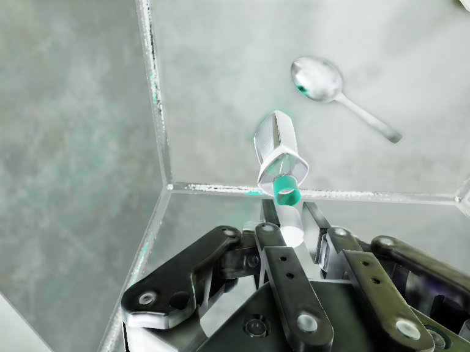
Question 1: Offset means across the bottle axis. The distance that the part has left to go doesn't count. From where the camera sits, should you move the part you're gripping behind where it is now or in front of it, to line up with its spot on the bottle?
Behind
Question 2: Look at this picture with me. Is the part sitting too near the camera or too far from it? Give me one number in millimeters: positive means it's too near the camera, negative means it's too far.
+7.8 mm
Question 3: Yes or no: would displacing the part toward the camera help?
No
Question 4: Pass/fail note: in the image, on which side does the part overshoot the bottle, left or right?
Left
